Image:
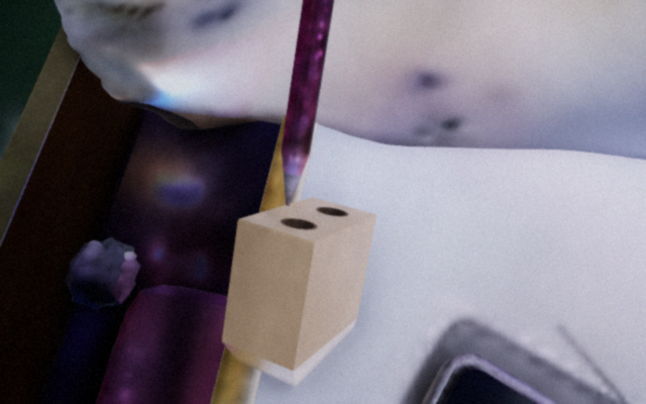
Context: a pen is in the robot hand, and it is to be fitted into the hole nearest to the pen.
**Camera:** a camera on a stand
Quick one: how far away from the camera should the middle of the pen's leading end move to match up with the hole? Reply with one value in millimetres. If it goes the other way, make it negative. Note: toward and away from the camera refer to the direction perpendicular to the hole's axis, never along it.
0.7
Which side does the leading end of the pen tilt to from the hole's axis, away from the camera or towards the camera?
Towards
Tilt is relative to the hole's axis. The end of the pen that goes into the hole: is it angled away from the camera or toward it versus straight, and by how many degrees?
Toward the camera, 6°
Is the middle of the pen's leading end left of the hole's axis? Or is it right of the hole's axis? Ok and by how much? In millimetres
Left, 3.9 mm
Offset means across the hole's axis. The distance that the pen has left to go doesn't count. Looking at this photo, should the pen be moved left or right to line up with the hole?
It should be moved right.
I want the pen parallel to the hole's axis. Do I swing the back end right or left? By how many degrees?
0°
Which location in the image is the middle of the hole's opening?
[298, 223]
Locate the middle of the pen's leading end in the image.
[287, 205]
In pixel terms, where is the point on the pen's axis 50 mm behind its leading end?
[315, 21]
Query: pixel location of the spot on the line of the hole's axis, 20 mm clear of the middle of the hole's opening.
[310, 154]
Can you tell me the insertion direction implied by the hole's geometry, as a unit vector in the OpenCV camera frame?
[-0.16, 0.96, 0.23]
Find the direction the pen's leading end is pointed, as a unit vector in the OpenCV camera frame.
[-0.15, 0.98, 0.13]
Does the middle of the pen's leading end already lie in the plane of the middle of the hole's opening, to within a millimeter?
No
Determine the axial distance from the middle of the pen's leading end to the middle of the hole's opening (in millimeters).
4.9 mm
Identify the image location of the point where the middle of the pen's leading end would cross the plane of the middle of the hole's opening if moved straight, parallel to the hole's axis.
[285, 222]
